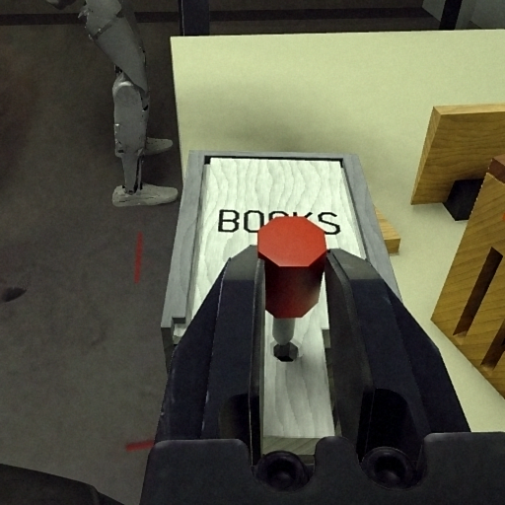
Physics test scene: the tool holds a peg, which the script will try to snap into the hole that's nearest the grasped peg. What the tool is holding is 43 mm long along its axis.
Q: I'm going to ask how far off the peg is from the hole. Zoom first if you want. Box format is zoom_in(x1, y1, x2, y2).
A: zoom_in(200, 250, 330, 380)
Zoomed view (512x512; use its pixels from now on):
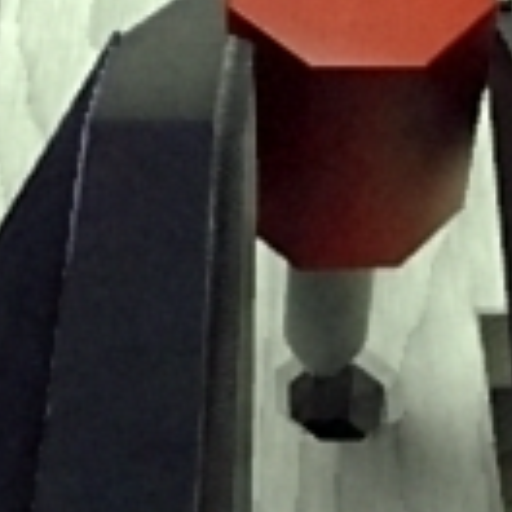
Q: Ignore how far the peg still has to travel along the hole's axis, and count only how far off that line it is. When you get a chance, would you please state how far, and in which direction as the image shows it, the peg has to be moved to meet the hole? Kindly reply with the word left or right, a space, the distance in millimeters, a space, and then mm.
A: right 1.4 mm
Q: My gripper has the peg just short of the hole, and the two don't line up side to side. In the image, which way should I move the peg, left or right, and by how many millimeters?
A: Right, 1.4 mm
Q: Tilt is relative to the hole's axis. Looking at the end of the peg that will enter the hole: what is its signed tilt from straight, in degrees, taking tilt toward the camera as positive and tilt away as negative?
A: -8.5°
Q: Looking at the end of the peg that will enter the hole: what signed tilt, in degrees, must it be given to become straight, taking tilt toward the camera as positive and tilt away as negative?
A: 8.5°
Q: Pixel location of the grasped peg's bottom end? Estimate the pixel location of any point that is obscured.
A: (322, 359)
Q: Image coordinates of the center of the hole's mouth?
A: (338, 392)
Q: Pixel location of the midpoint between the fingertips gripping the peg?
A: (346, 66)
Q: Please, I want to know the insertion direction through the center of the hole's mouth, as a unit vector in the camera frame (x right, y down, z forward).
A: [-0.03, 0.75, 0.66]
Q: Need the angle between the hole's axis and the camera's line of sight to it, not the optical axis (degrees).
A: 38.3°
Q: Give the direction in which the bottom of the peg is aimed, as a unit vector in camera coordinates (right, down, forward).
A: [-0.01, 0.65, 0.76]
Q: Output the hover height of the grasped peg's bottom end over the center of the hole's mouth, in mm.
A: 3.2 mm
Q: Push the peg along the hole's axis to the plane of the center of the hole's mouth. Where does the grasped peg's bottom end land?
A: (319, 387)
